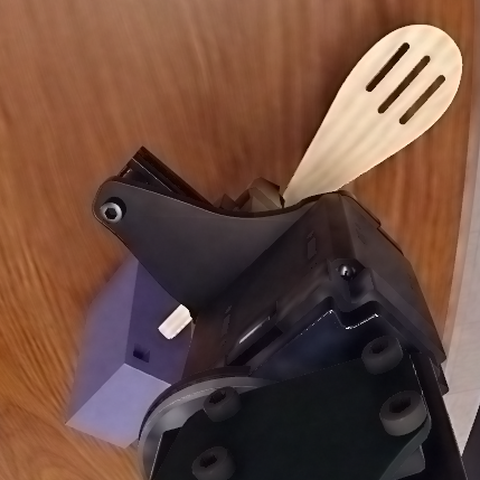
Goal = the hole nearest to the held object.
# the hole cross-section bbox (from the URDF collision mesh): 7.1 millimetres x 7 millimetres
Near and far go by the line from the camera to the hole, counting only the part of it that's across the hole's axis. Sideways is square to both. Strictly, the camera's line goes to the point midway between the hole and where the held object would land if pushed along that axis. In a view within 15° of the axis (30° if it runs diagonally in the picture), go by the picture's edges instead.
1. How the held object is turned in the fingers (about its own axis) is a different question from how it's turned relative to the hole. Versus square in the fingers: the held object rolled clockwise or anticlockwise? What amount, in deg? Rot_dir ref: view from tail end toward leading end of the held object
21 degrees clockwise
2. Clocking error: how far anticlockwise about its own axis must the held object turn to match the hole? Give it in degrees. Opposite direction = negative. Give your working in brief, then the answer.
Across its leading end, its midline runs from (160, 326) to (171, 338)
Matched to the hole, that would run from (159, 328) to (172, 336)
So it's rolled about 34° clockwise
Final answer: 34
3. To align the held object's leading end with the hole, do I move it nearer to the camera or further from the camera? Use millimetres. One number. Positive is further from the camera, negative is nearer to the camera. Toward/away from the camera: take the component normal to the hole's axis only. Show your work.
Leading end at (166, 332), hole at (141, 352)
Gap along the axis ≈ 9.7 mm
Pushed straight in, it lands at (152, 346)
Its miss has a component of 12.2 px further from the camera
Scale that way ≈ 1.7 px/mm
Offset = 12.2 / 1.7 = 7.2 mm
Final answer: -7.2
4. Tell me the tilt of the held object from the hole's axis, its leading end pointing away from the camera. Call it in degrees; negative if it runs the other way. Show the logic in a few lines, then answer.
If it were straight, the held object would be seen about 52° from end-on
It's seen about 57° from end-on
Its tail end leans 57 - 52 = 5° further from the camera, so its leading end points nearer to the camera
Final answer: -5
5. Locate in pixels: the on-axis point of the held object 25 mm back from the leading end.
(207, 290)
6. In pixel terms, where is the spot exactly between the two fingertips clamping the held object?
(268, 220)
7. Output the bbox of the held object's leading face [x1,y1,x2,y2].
[157, 324, 175, 341]
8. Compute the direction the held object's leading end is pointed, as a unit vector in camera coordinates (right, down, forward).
[-0.61, 0.68, 0.41]
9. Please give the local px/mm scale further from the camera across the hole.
1.7
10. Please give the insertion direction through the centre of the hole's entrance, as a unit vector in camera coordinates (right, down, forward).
[-0.58, 0.65, 0.50]
